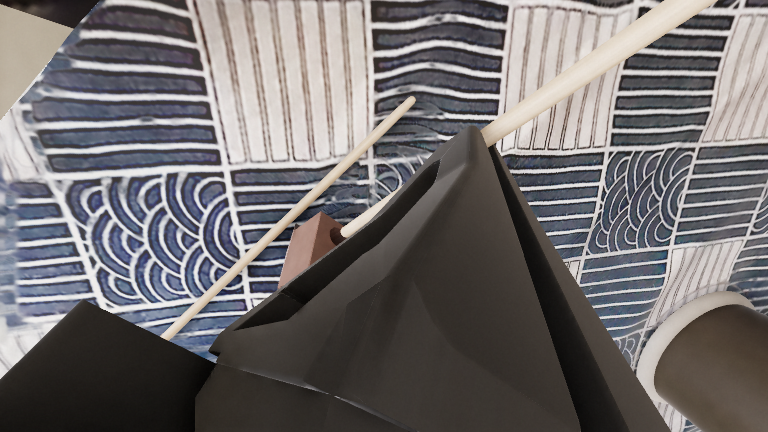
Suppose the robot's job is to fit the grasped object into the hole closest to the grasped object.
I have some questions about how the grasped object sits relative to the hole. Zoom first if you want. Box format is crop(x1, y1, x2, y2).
crop(300, 200, 400, 300)
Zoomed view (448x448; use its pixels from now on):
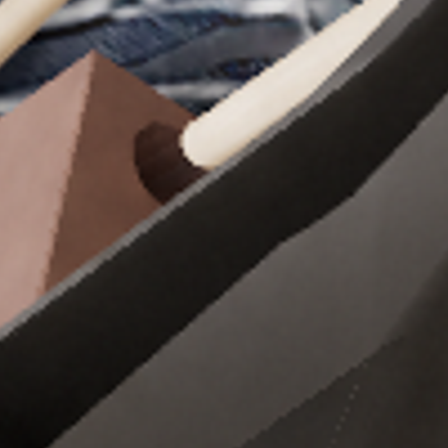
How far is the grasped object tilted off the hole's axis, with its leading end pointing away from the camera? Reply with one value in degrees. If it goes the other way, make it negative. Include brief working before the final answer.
If it were straight, the grasped object would be seen about 51° from end-on
It's seen about 35° from end-on
Its rear end leans 51 - 35 = 16° nearer to the camera, so its leading end points further from the camera
Answer: 16
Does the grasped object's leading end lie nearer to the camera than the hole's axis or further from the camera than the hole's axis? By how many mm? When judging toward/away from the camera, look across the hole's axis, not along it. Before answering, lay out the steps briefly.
Leading end at [202, 146], hole at [171, 167]
Gap along the axis ≈ 8.3 mm
Pushed straight in, it lands at [150, 178]
Its miss has a component of 23.7 px nearer to the camera
Scale that way ≈ 6.09 px/mm
Offset = 23.7 / 6.09 = 3.9 mm
Answer: 3.9 mm nearer
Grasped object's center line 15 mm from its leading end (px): [277, 96]
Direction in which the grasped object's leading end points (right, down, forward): [-0.57, 0.36, 0.74]
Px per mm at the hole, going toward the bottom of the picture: 9.1
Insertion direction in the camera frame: [-0.73, 0.45, 0.51]
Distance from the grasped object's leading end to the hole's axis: 3.9 mm
